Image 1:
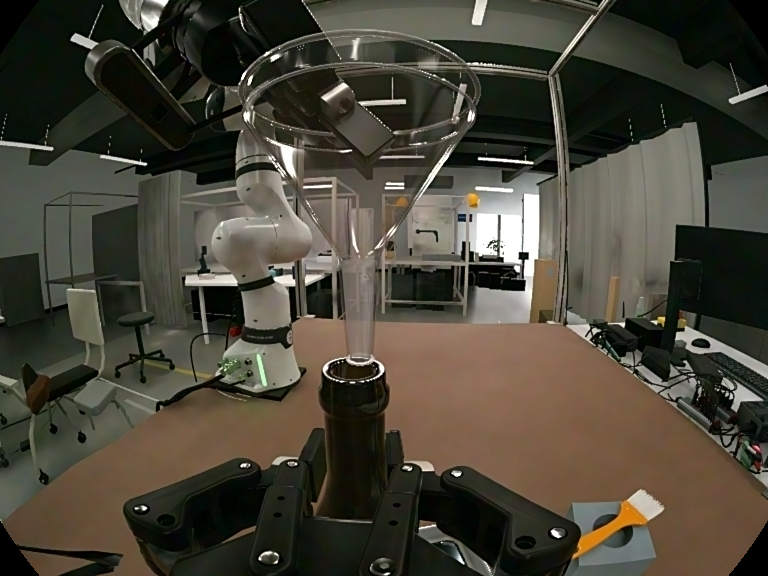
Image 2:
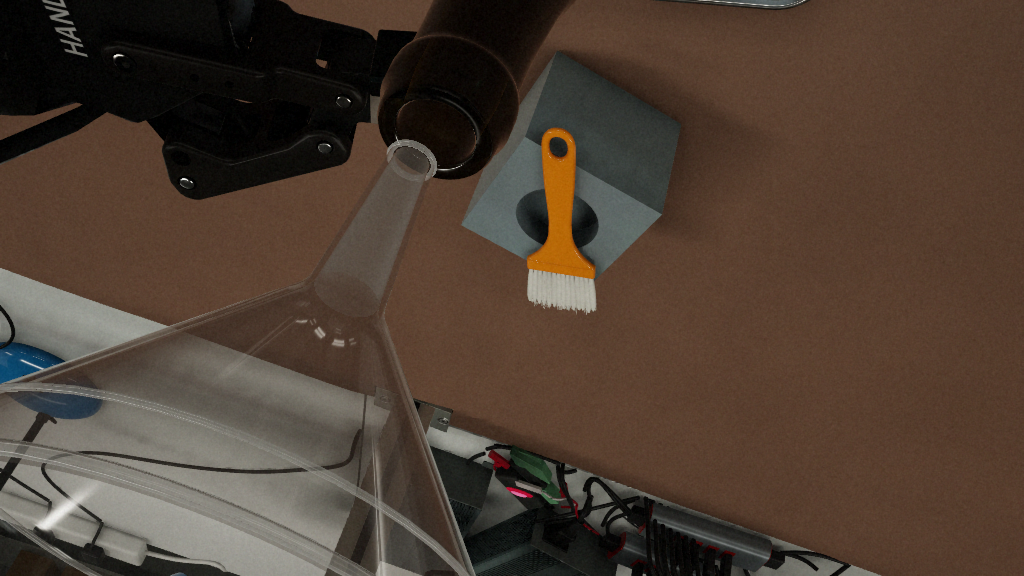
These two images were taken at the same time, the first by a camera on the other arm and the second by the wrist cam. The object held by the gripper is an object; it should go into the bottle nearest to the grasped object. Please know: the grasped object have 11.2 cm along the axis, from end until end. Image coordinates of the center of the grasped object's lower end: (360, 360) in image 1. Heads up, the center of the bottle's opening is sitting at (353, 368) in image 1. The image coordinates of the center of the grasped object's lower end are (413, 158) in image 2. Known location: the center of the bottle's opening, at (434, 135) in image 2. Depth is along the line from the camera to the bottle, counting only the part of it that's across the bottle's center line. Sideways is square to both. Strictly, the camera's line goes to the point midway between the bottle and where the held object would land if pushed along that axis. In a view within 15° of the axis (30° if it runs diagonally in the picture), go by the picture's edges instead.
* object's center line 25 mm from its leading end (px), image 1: (359, 303)
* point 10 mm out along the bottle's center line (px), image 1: (352, 348)
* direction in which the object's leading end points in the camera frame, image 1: [0.00, 0.99, 0.17]
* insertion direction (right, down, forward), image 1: [0.00, 0.99, 0.16]
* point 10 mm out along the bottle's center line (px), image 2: (421, 163)
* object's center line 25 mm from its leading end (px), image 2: (375, 233)
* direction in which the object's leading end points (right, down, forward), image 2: [0.26, -0.74, 0.62]
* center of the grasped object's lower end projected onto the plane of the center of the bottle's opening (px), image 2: (420, 143)
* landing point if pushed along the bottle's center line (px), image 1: (360, 372)
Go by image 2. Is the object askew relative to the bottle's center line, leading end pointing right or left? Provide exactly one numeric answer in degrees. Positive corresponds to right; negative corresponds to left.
1
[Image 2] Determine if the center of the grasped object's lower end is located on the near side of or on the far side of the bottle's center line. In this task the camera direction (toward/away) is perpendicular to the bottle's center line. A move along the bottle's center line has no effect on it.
far side
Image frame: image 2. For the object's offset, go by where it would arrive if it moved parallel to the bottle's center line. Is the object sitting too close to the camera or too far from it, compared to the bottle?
Too far
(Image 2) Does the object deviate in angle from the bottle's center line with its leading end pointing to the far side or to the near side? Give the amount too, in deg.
0°
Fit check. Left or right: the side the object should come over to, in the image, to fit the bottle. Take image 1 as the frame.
Left
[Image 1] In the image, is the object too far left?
No
